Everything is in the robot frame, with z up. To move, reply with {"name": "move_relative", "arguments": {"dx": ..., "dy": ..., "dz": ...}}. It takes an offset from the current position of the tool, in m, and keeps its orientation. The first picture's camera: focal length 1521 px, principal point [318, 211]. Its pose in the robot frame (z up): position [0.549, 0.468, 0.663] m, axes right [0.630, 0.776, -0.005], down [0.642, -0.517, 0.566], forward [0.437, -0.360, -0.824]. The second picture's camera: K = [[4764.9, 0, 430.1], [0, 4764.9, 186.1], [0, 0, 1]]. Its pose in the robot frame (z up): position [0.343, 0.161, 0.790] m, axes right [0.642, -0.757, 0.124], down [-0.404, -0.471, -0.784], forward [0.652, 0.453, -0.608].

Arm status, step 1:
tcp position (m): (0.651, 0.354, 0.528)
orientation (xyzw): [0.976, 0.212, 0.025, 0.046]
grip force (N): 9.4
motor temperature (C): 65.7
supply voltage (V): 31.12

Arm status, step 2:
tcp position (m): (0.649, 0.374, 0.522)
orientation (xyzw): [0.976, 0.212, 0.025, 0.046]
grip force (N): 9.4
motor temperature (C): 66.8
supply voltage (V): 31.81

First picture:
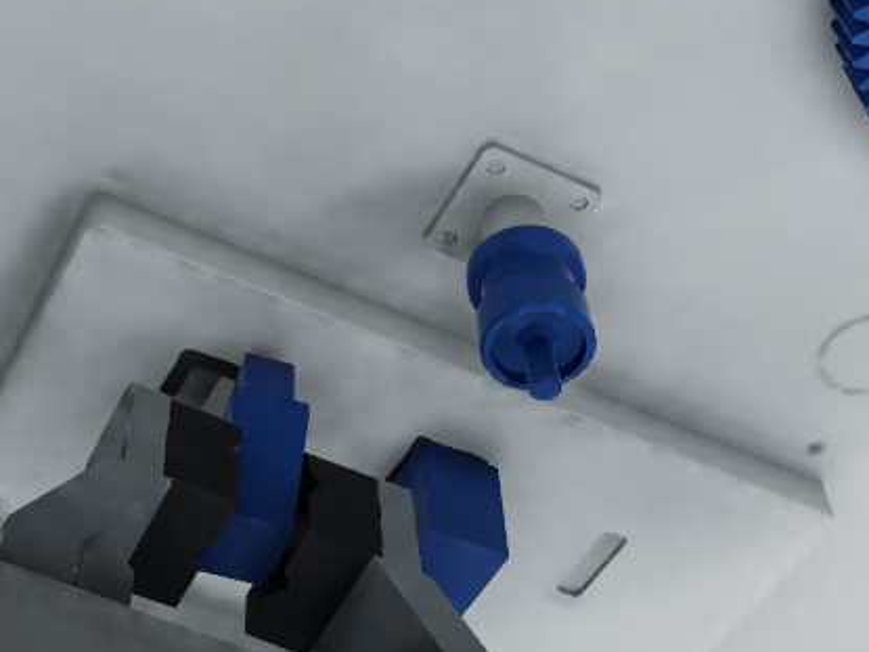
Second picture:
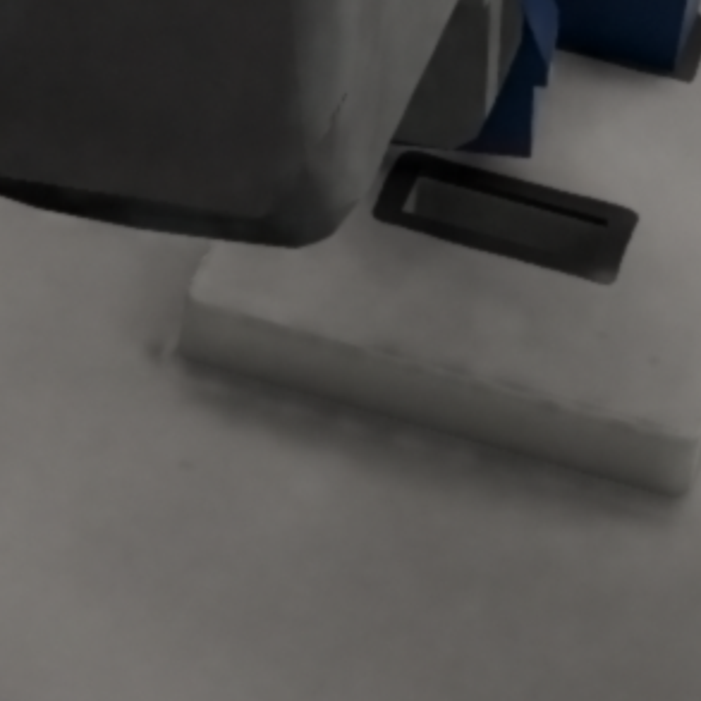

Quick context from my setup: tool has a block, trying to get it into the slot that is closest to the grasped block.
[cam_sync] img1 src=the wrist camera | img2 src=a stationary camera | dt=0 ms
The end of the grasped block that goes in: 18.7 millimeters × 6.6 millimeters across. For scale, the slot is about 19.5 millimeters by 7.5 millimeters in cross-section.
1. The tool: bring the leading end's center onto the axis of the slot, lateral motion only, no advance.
{"name": "move_relative", "arguments": {"dx": -0.001, "dy": -0.010, "dz": 0.000}}

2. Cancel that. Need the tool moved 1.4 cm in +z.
{"name": "move_relative", "arguments": {"dx": 0.000, "dy": 0.000, "dz": 0.014}}

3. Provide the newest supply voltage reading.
31.81 V
